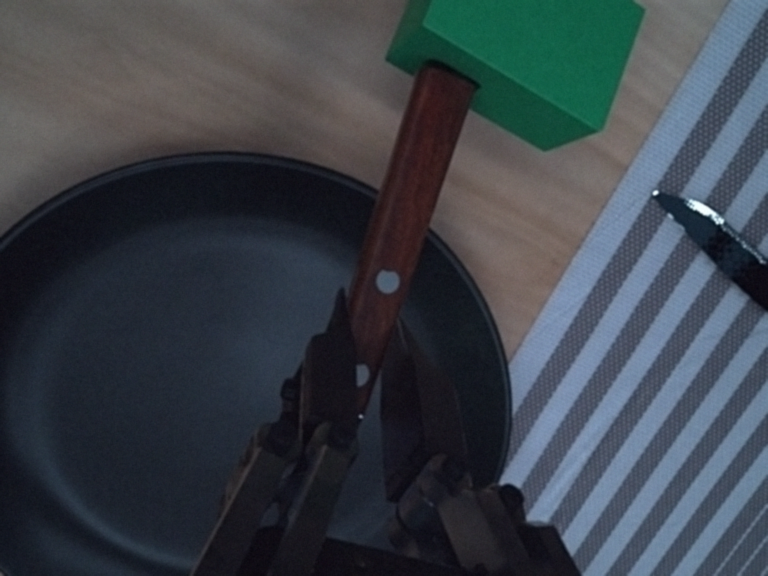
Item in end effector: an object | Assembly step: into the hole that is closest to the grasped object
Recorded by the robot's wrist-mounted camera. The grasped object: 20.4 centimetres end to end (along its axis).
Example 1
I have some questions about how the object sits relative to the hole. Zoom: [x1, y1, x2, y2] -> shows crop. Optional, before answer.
[260, 0, 570, 310]
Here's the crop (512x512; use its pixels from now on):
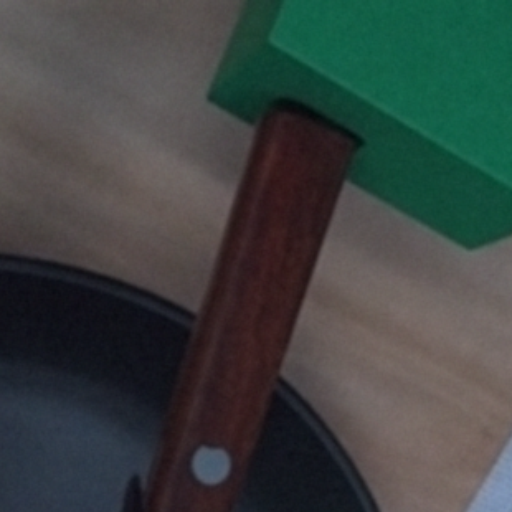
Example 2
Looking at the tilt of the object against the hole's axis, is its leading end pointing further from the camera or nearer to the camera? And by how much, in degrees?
nearer, 4 degrees
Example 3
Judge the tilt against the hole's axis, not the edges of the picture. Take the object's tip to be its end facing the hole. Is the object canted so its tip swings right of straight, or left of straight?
Left
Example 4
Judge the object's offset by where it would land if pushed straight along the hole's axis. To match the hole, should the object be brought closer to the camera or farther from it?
Farther
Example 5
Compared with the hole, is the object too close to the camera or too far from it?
Too close
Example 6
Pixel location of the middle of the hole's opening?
[313, 127]
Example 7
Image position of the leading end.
[306, 127]
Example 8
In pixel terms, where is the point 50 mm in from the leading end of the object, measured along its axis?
[219, 399]
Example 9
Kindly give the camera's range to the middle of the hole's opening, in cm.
21.8 cm
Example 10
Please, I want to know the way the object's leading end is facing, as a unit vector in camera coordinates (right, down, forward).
[0.30, -0.95, 0.09]
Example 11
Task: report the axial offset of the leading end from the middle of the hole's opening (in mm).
1.3 mm
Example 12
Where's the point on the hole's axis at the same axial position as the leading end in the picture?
[310, 133]
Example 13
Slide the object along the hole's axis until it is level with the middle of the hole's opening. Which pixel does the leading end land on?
[309, 120]
